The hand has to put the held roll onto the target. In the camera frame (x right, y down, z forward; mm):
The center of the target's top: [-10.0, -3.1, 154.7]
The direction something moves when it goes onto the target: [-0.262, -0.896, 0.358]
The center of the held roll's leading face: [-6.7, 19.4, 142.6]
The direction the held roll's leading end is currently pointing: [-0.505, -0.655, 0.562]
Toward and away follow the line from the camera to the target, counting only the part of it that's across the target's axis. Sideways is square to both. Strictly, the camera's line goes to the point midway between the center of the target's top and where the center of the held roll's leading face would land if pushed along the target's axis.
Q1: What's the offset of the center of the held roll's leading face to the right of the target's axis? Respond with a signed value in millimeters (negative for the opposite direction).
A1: -3.3

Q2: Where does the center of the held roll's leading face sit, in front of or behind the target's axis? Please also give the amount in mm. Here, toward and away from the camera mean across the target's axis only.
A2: 3.0 mm in front

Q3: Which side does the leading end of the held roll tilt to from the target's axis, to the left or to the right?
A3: left

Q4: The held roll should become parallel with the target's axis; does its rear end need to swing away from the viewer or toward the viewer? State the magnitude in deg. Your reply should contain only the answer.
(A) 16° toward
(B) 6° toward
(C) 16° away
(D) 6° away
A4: C
